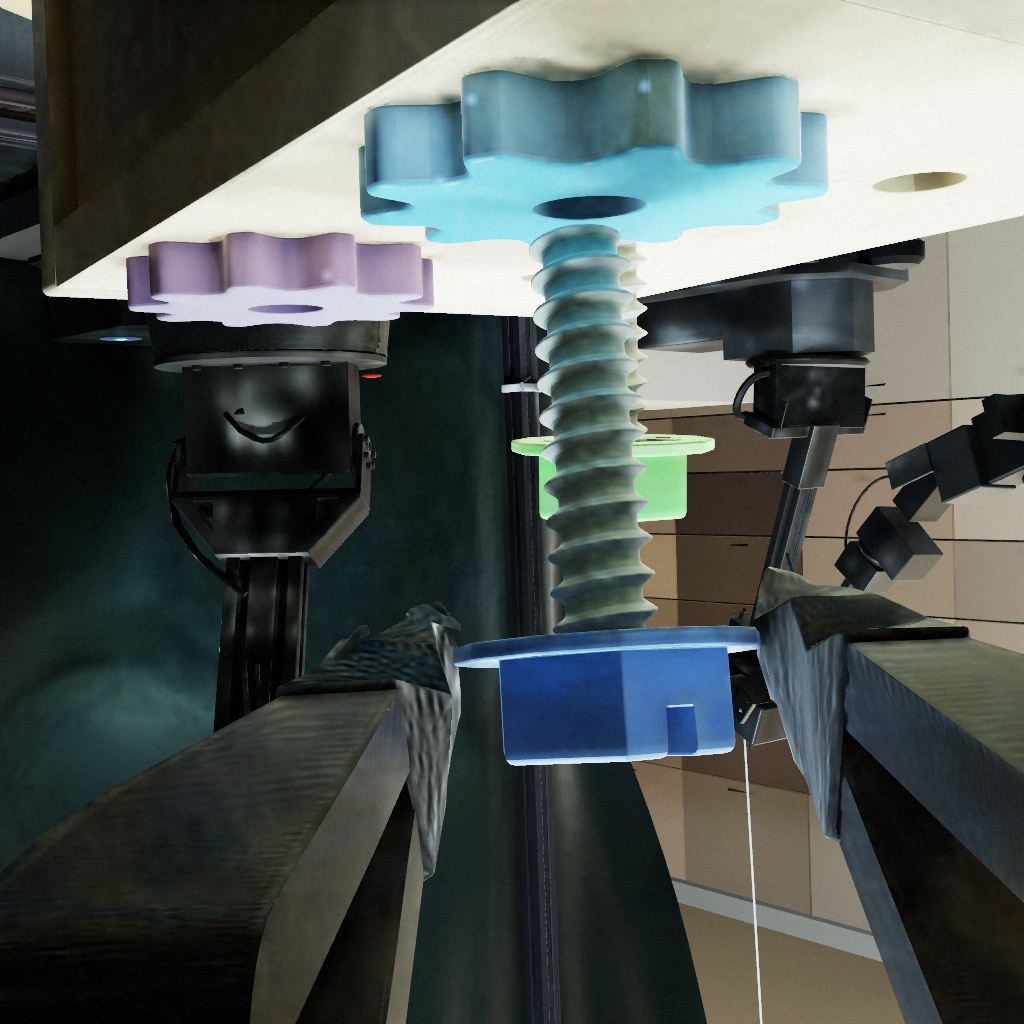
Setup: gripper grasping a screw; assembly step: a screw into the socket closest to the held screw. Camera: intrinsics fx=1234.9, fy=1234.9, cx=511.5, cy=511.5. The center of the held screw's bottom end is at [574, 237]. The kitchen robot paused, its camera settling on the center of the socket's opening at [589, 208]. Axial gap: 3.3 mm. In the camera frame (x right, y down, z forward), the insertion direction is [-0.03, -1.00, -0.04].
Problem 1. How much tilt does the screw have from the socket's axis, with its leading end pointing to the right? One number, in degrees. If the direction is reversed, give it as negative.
-2.0
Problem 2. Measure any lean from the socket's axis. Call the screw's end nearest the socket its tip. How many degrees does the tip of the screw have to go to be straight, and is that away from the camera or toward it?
11.3°, toward the camera
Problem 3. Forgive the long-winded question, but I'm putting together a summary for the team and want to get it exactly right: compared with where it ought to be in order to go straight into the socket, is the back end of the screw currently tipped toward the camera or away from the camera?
Toward
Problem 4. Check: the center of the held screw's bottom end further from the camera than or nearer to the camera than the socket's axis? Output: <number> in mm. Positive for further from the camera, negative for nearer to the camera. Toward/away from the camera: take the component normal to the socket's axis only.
-0.3
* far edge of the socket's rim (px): [589, 219]
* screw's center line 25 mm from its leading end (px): [588, 446]
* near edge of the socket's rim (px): [589, 196]
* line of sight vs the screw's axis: 68.4°
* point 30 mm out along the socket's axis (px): [597, 465]
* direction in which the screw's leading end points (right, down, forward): [-0.06, -0.99, 0.16]
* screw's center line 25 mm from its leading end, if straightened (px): [581, 451]
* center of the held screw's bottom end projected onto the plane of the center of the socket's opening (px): [573, 208]
